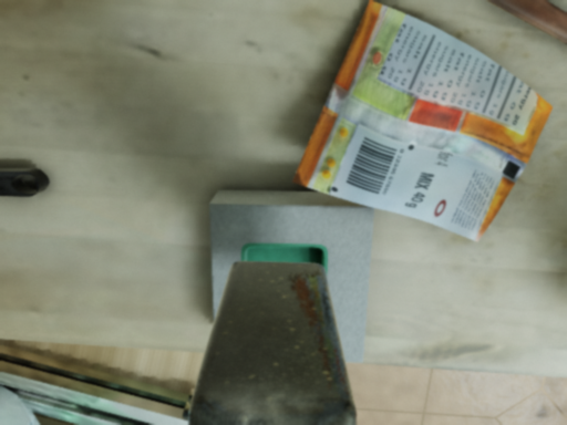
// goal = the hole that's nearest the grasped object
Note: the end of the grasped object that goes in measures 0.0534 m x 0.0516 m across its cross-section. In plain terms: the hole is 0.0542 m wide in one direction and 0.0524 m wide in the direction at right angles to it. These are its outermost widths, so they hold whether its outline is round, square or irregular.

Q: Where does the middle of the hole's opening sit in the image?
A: x=283, y=282
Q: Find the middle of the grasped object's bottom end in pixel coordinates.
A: x=276, y=302
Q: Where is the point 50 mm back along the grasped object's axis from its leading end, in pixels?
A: x=275, y=353
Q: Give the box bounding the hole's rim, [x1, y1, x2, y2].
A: [244, 245, 324, 317]
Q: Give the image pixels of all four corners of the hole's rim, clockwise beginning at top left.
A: x=244, y=245, x=324, y=247, x=321, y=317, x=245, y=315
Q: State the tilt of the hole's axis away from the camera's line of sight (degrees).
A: 25 degrees
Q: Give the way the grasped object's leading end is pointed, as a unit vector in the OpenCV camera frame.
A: [0.00, -0.28, 0.96]
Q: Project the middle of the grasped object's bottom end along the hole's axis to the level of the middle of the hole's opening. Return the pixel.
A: x=279, y=265
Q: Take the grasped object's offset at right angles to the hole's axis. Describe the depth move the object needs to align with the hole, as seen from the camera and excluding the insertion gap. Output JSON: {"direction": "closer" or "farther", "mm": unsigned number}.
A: {"direction": "farther", "mm": 12.1}
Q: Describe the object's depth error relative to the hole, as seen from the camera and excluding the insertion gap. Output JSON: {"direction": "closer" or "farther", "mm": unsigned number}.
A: {"direction": "closer", "mm": 12.1}
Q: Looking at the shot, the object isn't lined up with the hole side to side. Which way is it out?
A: Left
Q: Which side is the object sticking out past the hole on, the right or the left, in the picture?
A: left
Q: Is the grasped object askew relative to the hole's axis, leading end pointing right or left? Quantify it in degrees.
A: Left, 1 degree
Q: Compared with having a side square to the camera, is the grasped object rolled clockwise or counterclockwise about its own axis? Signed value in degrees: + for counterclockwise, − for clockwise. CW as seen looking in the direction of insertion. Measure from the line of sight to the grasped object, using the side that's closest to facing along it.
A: 0
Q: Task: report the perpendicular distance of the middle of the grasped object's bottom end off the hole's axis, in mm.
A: 12.6 mm
